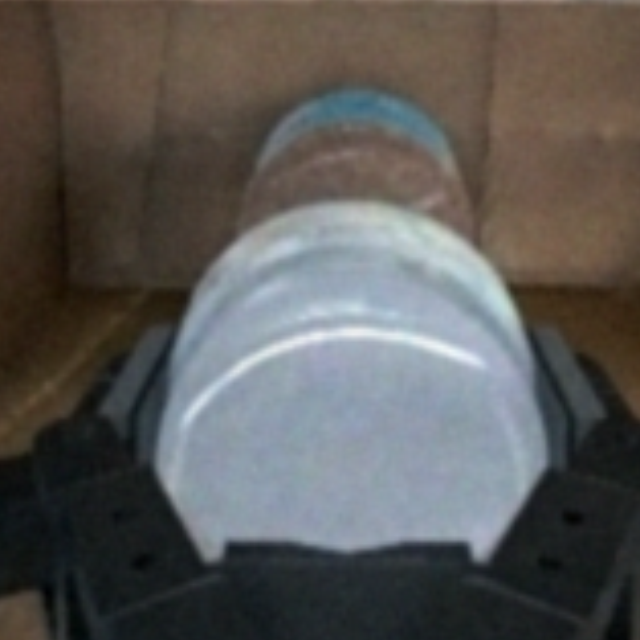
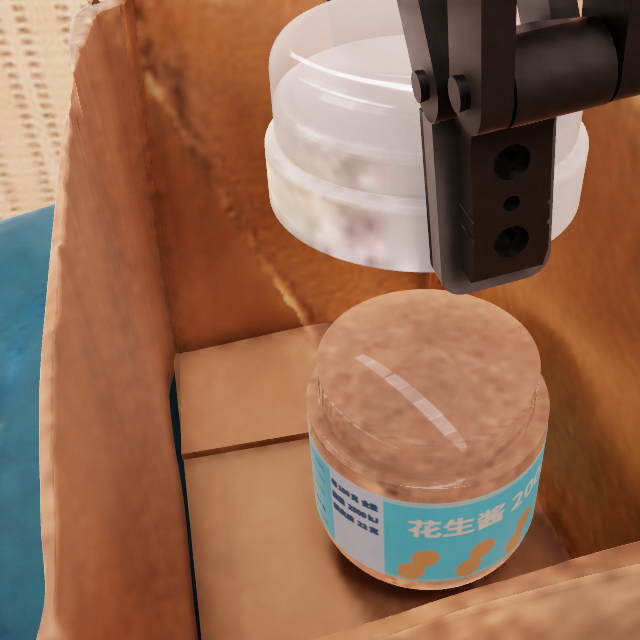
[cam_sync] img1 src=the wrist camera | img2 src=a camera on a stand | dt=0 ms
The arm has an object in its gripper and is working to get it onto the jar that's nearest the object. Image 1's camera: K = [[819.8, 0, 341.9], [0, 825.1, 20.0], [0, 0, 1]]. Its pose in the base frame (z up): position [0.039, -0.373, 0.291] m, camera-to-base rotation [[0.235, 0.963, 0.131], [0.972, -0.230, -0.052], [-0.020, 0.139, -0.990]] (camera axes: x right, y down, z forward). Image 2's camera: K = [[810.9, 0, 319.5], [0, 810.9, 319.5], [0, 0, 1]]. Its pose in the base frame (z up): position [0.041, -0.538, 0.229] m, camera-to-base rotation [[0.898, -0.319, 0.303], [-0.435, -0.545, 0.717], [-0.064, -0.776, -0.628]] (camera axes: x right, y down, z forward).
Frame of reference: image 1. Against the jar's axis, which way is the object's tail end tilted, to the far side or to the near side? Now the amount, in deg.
1 deg to the far side
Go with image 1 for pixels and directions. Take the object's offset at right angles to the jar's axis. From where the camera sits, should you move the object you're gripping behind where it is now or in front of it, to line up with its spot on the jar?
Behind
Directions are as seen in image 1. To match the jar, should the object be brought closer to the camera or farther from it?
Farther
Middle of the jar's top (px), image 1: [355, 262]
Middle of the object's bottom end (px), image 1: [351, 363]
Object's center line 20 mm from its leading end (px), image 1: [351, 426]
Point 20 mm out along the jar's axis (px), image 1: [355, 297]
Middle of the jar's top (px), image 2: [426, 355]
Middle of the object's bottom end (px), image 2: [421, 185]
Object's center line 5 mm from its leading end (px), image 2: [422, 166]
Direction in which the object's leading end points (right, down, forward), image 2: [0.04, 0.78, 0.62]
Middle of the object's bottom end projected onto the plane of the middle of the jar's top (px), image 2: [418, 358]
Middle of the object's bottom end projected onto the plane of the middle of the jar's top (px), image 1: [353, 253]
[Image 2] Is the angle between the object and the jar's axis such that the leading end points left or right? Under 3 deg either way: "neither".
neither
